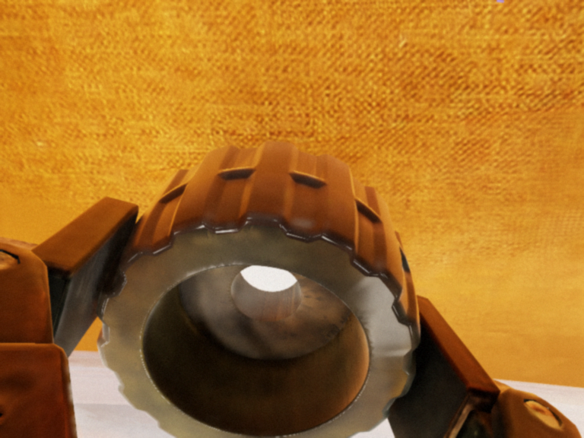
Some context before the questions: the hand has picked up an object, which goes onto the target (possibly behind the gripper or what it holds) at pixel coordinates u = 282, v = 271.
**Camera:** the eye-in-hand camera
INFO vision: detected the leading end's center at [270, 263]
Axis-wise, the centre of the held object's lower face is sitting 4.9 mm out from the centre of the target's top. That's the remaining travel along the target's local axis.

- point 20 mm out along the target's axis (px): [276, 329]
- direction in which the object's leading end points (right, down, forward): [0.05, -0.46, 0.88]
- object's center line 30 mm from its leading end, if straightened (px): [256, 364]
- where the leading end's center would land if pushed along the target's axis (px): [272, 250]

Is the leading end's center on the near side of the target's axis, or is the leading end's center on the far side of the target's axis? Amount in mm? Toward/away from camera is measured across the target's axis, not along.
near side, 6 mm

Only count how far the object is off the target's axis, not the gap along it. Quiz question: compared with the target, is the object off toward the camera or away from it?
Toward it

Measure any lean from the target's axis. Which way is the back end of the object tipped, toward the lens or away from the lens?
Toward the lens

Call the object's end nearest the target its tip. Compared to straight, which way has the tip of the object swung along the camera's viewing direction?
Away from the camera

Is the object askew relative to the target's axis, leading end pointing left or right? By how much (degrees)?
right, 1°

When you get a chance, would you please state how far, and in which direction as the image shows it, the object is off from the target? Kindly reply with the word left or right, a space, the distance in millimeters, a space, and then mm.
left 3 mm

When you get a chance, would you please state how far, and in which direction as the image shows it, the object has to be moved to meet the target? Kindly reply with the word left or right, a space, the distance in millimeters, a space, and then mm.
right 3 mm
